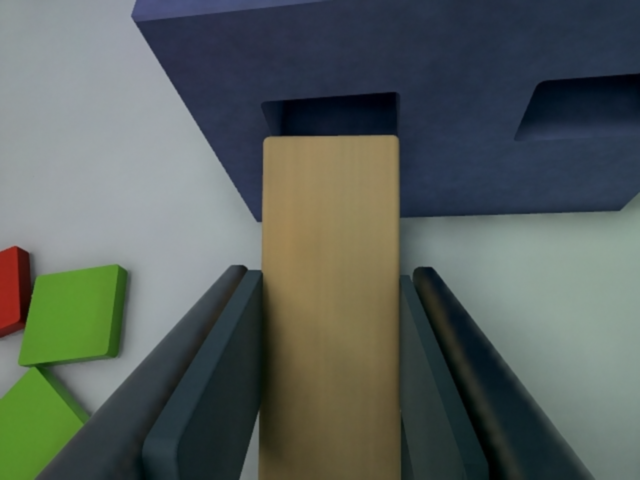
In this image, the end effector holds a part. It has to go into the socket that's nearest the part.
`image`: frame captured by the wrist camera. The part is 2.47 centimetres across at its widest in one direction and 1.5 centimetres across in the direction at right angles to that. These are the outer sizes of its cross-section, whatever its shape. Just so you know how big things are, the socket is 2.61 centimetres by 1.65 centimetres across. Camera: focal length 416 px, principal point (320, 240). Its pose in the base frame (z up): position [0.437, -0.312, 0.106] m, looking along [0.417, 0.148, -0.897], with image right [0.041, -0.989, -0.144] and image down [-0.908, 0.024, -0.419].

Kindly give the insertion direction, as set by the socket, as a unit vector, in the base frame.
[1.00, 0.00, 0.00]
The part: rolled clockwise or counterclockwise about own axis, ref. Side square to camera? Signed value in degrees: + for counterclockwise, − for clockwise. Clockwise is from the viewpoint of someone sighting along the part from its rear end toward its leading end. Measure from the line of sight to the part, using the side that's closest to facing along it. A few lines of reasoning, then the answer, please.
Across its leading end, its midline runs from (269, 146) to (395, 145)
Square to the camera, that would run from (269, 146) to (394, 146)
So it's rolled about 2° counterclockwise
Answer: 2
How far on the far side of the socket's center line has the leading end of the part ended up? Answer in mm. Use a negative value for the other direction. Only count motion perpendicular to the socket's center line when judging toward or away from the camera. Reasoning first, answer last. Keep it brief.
Leading end at (331, 146), socket at (333, 126)
Gap along the axis ≈ 4.7 mm
Pushed straight in, it lands at (332, 127)
Its miss has a component of 0.7 px to the far side
Scale that way ≈ 3.31 px/mm
Offset = 0.7 / 3.31 = 0.2 mm
Answer: 0.2
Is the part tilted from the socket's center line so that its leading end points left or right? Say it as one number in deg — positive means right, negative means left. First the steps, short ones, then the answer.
Leading end at (331, 146)
50 mm back along its center line: (330, 406)
If it were straight, that would be at (322, 423)
The difference has a component of 8.7 px right
At about 5.96 px/mm, that's 8.7 / 5.96 = 1.5 mm
Its rear end leans asin(1.5 / 50) = 2° that way, so its leading end points left
Answer: -2
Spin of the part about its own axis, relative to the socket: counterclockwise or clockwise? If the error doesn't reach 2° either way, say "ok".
Clockwise
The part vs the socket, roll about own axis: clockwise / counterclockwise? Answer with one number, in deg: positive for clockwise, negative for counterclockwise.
5
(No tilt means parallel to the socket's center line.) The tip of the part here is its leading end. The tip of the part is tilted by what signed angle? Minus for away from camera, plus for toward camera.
+21°
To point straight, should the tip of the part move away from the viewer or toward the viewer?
away
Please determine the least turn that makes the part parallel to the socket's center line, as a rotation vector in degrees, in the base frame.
[0, 21, 1]
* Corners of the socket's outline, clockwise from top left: (259, 101), (400, 91), (398, 148), (279, 154)
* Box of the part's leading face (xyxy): [262, 133, 400, 156]
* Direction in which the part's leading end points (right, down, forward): [0.01, -1.00, 0.06]
